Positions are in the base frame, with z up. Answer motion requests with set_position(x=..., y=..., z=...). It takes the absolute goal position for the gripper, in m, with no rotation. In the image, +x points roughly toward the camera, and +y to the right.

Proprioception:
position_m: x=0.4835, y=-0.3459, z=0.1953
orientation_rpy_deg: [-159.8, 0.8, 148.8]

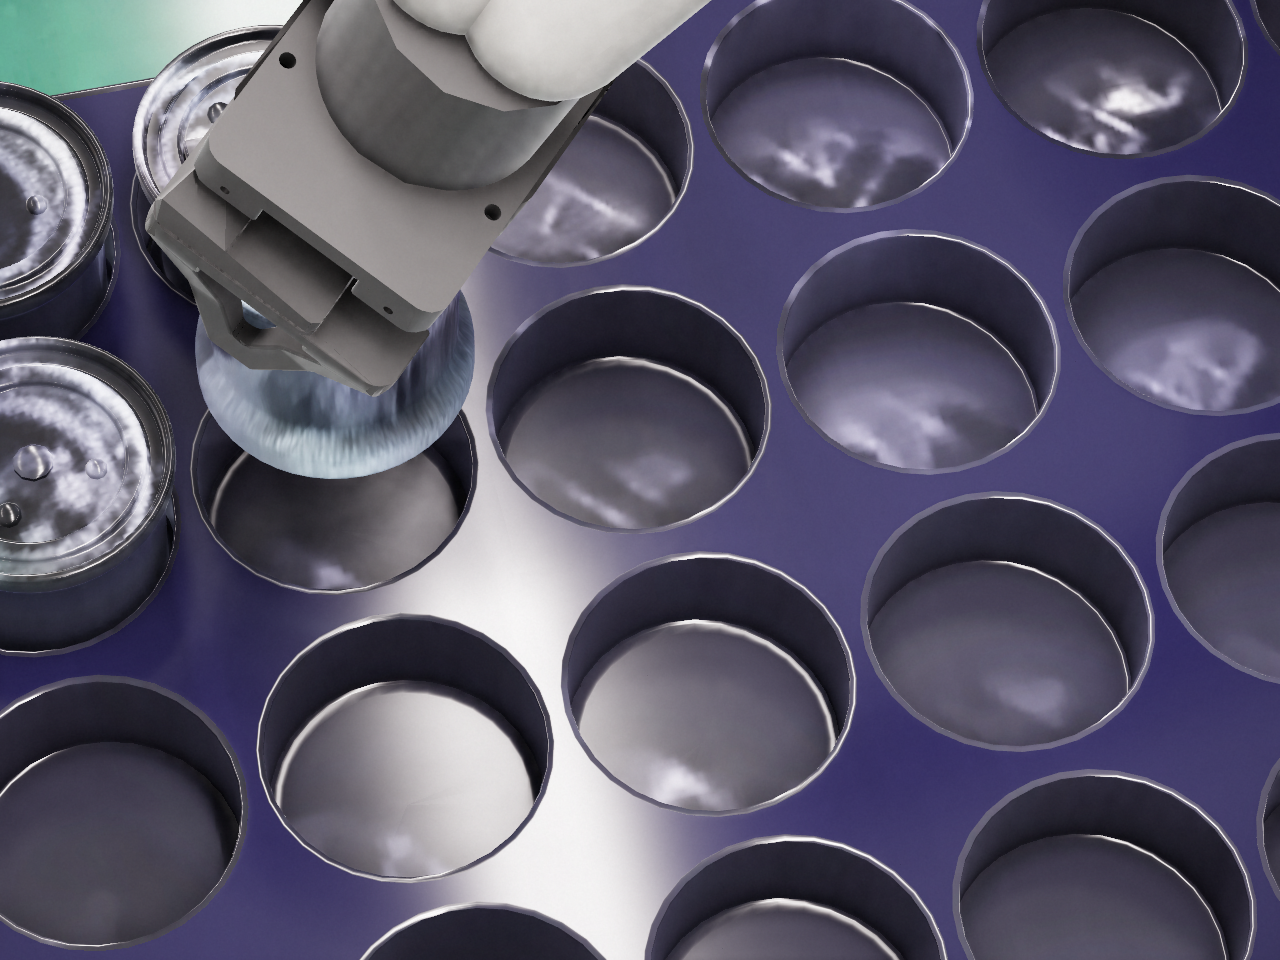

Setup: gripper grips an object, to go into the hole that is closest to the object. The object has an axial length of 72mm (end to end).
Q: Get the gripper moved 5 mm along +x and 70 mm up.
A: set_position(x=0.4885, y=-0.3459, z=0.2653)

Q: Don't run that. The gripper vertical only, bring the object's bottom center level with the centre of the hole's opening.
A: set_position(x=0.4835, y=-0.3459, z=0.1579)
